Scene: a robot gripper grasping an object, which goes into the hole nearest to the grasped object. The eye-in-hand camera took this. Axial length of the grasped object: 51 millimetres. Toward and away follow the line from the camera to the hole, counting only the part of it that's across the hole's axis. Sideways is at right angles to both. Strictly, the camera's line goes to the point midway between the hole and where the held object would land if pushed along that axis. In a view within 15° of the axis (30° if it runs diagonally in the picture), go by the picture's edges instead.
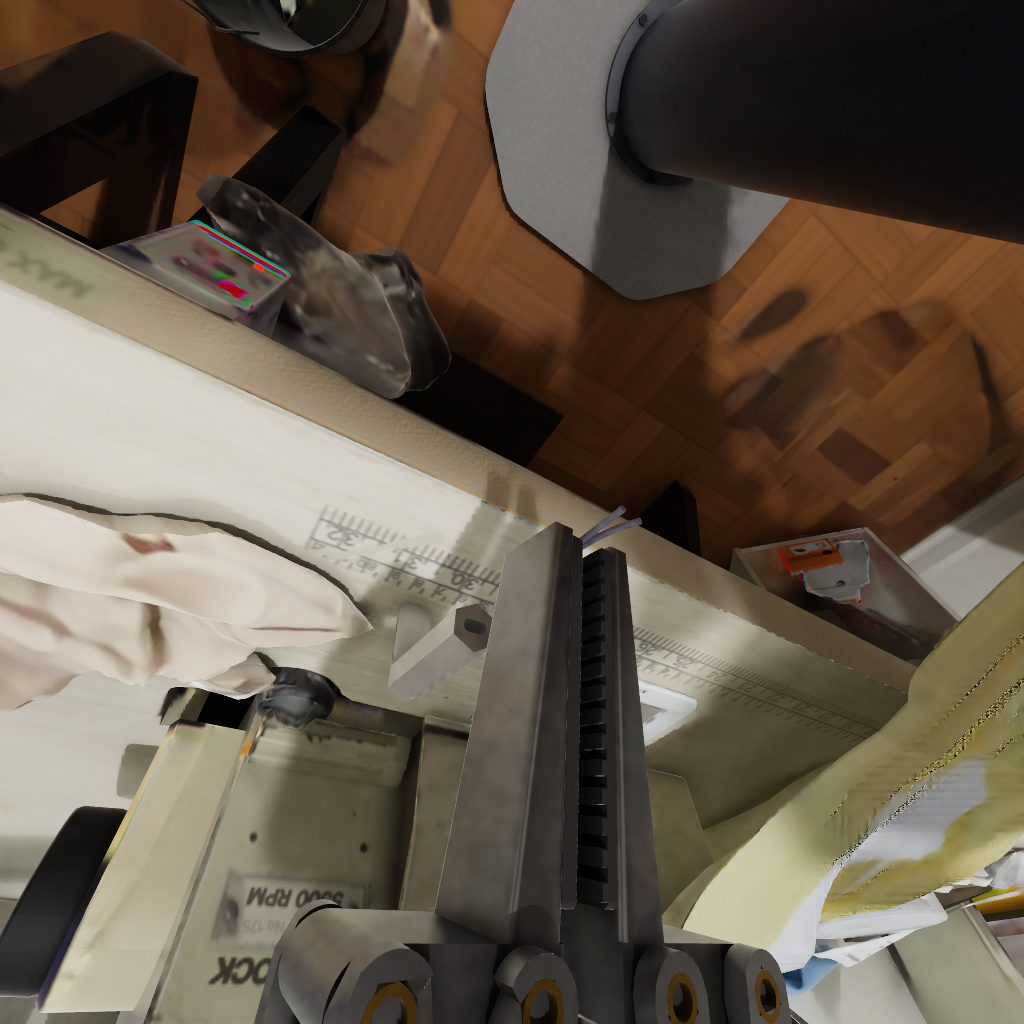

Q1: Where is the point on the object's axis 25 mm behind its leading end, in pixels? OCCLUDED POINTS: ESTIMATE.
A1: [551, 569]

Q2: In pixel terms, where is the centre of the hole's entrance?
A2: [475, 626]

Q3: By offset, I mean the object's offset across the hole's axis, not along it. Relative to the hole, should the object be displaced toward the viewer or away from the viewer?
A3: Away from the viewer

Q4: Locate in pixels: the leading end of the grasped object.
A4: [496, 611]

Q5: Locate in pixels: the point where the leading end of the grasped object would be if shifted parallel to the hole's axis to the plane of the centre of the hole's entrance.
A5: [470, 631]
